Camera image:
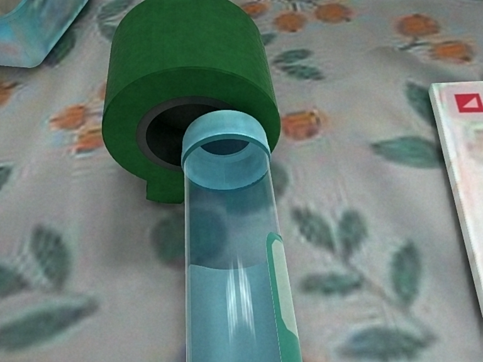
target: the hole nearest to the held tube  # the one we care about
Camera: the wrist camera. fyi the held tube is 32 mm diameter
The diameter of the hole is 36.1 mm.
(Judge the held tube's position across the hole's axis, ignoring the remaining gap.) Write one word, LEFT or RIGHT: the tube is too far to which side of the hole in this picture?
RIGHT
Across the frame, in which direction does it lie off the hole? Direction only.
right
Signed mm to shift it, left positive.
11.6 mm
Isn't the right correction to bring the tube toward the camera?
No
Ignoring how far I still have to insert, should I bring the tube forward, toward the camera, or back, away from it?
I should bring it back.
